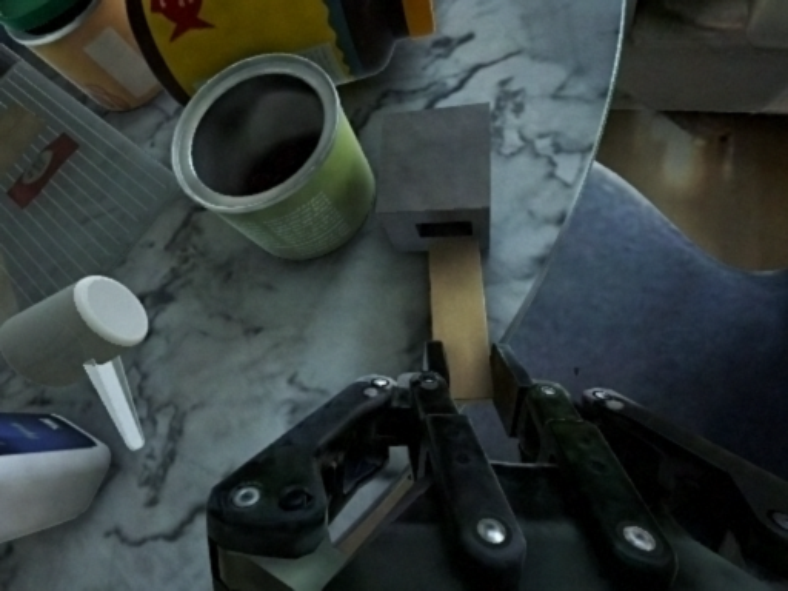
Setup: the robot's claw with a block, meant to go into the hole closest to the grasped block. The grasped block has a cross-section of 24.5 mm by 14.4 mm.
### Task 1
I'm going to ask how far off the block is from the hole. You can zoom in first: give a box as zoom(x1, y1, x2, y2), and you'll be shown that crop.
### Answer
zoom(280, 120, 580, 420)
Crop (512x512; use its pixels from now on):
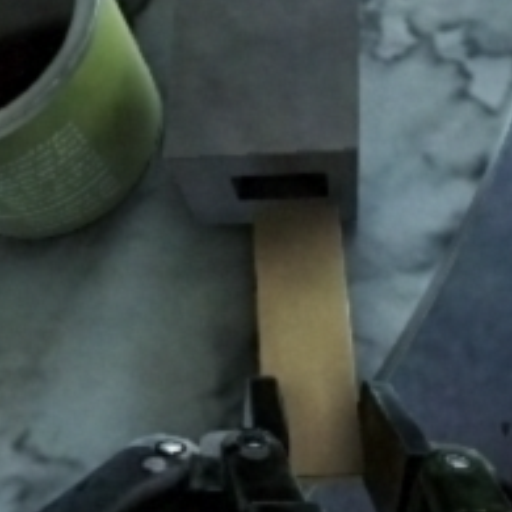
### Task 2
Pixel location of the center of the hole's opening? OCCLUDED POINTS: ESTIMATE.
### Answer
[280, 187]
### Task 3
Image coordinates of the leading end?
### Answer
[295, 220]
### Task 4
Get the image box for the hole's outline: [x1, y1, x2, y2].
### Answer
[229, 172, 328, 200]
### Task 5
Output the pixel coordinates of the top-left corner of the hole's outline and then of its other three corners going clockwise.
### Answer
[229, 176], [326, 172], [328, 197], [238, 200]
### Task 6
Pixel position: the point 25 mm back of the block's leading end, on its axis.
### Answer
[301, 297]
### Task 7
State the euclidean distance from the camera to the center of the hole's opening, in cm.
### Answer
18.8 cm
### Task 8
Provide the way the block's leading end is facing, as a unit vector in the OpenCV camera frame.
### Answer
[0.00, -0.92, 0.39]
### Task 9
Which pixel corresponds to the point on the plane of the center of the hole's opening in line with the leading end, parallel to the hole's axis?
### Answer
[295, 208]
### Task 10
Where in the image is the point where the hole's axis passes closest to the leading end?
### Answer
[279, 200]
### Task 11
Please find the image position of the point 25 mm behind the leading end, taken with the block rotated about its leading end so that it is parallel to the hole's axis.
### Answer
[293, 301]
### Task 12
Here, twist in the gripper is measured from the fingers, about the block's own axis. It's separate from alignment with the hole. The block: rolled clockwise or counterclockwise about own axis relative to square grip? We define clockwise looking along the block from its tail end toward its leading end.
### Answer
Counterclockwise
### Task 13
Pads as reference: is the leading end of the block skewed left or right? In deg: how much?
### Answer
3° left
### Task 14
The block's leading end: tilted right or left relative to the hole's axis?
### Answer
Left
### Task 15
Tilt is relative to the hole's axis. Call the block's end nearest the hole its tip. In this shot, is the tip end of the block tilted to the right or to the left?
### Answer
It's tilted to the left.
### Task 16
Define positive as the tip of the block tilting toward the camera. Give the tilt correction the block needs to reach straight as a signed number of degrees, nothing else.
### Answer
7
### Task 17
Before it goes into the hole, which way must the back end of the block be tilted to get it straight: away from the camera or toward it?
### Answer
The back end must be tilted 7° away from the camera.
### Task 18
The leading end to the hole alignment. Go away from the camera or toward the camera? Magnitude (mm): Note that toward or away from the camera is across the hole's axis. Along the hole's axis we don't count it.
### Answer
14.4 mm toward
